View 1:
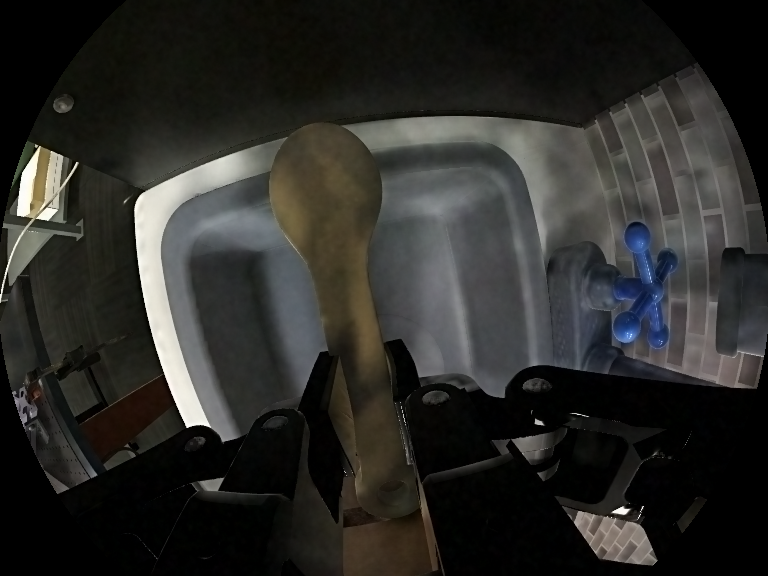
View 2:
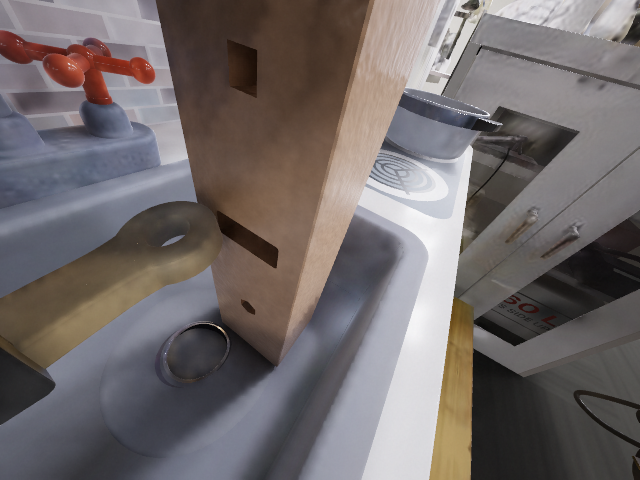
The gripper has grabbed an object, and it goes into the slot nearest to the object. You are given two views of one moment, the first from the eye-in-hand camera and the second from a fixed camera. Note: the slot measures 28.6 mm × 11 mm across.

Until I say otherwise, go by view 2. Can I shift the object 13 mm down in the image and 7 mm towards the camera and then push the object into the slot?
No. Swing the object's back end 4° up in the image and 7° towards the camera, pivoting on its leading end. Roll it 4° clockwise, as seen from its back end. Then make that move, and push it straight in.
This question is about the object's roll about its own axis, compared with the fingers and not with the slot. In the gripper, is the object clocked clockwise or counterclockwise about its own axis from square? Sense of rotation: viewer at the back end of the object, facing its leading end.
Counterclockwise
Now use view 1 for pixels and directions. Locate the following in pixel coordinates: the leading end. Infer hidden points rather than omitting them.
[399, 510]
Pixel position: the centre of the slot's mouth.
[364, 515]
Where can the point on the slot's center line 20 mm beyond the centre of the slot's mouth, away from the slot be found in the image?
[351, 486]
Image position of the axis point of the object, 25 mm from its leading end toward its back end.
[386, 466]
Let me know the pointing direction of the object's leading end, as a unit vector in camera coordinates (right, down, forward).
[0.21, 0.98, -0.07]
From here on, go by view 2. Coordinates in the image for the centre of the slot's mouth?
[246, 239]
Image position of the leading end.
[210, 216]
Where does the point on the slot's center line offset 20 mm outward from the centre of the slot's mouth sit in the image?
[196, 274]
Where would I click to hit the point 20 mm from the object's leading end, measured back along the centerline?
[155, 250]
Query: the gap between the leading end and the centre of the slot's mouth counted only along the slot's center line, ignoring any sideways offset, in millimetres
2
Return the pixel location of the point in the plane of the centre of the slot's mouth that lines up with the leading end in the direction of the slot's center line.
[215, 213]
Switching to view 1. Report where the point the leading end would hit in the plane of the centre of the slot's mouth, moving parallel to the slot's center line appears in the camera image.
[400, 513]
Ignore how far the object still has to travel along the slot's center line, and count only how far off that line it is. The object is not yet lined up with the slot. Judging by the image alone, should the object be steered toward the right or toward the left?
Toward the left
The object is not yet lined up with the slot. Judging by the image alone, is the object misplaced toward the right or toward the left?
Toward the right
